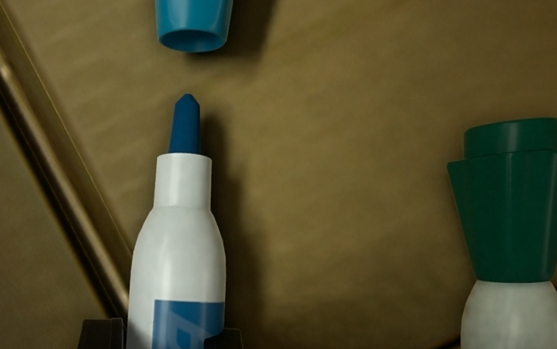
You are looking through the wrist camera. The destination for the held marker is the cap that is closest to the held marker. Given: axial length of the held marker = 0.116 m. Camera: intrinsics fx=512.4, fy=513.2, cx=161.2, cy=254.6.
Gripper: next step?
Swing the held marker's rear end 6° further from the camera, pivoting on its leading end. Move the held marker 2 mm nearer to the camera. Then push it straight in.
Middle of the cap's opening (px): (191, 41)
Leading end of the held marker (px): (187, 95)
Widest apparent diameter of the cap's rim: 61 px
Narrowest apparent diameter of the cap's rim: 21 px
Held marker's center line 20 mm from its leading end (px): (182, 202)
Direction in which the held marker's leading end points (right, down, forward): [0.05, -1.00, 0.03]
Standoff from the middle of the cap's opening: 9 mm
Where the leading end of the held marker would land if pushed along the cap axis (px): (190, 45)
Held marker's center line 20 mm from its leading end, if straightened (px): (182, 203)
